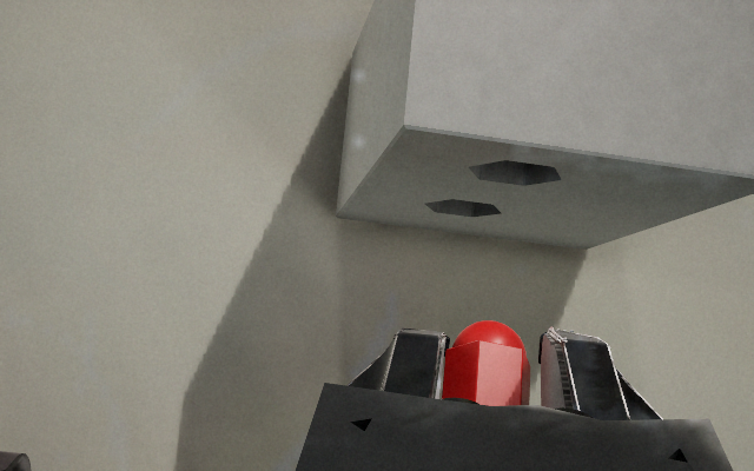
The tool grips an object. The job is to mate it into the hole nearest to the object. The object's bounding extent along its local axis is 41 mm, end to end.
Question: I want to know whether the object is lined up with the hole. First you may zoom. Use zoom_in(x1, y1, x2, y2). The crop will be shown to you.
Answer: zoom_in(320, 81, 710, 471)
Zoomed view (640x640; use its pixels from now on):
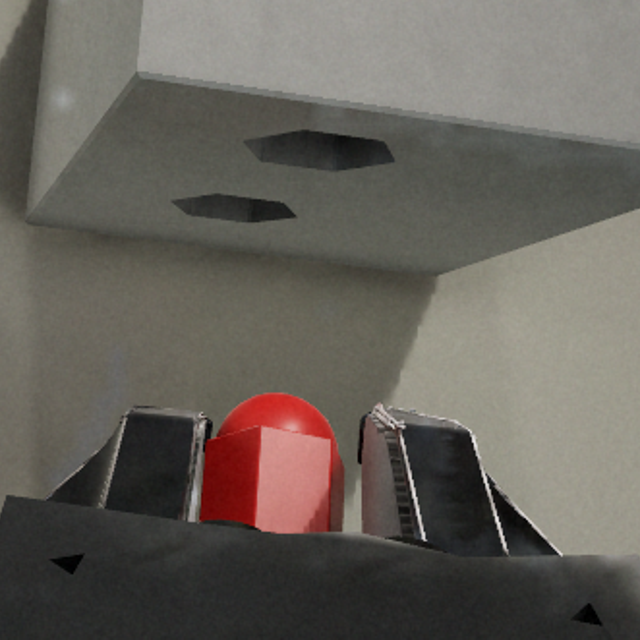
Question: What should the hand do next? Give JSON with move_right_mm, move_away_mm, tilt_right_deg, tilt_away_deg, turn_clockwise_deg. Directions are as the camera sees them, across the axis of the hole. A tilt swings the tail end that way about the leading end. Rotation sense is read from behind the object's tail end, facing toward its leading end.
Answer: {"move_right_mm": 2.6, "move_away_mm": 5.7, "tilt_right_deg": -1, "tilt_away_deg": 20, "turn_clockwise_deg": 0}
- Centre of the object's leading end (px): (278, 398)
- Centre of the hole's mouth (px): (319, 151)
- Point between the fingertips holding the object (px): (276, 416)
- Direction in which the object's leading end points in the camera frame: [0.12, -0.86, 0.50]
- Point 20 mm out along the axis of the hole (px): (308, 317)
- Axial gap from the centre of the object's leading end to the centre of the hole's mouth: 30.2 mm
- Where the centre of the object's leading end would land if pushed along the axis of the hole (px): (298, 138)
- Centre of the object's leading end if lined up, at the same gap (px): (301, 404)
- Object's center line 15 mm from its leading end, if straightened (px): (269, 534)
